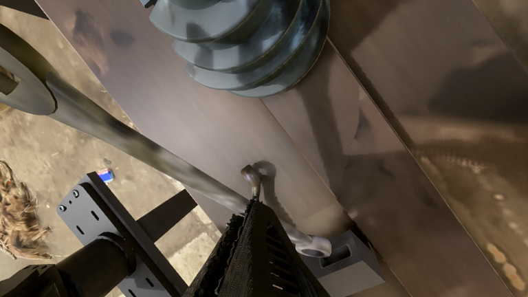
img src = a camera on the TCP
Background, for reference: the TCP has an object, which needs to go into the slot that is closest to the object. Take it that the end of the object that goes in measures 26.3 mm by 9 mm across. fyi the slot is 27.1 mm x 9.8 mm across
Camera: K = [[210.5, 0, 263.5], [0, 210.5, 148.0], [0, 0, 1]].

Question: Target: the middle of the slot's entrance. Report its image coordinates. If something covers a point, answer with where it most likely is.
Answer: (334, 256)
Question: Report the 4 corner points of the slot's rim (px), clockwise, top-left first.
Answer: (319, 256), (347, 244), (351, 255), (322, 268)
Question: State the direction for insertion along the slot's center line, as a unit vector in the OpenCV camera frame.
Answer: [0.65, 0.64, 0.40]
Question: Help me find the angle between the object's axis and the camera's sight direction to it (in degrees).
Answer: 35.7 degrees
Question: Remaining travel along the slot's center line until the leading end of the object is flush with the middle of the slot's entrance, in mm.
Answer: 15.5 mm
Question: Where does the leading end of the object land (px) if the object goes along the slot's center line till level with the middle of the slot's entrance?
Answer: (333, 260)
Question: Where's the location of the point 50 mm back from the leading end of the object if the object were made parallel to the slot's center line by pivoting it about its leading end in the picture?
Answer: (283, 219)
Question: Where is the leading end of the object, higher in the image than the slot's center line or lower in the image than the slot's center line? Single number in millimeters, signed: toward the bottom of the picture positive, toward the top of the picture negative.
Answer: 3.3
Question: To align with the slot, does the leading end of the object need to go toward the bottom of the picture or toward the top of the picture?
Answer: up
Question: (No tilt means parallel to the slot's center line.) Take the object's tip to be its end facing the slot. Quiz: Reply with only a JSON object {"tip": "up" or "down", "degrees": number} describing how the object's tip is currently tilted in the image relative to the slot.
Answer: {"tip": "up", "degrees": 6.2}
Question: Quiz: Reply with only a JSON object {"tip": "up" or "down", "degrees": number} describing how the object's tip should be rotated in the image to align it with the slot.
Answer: {"tip": "down", "degrees": 6.2}
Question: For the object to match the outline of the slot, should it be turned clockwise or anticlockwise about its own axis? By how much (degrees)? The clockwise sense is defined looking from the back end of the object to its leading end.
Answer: anticlockwise, 21.3 degrees
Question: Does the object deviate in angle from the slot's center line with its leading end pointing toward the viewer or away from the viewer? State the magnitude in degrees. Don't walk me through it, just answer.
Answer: away, 3.4 degrees
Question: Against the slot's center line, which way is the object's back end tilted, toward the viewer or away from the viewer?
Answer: toward
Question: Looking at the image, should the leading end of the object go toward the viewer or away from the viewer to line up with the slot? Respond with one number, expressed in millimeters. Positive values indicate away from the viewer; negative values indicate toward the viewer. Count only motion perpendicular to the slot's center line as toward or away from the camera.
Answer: 0.8
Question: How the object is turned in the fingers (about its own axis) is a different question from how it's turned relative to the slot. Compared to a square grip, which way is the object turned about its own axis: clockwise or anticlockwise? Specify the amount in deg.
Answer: clockwise, 22.6 degrees
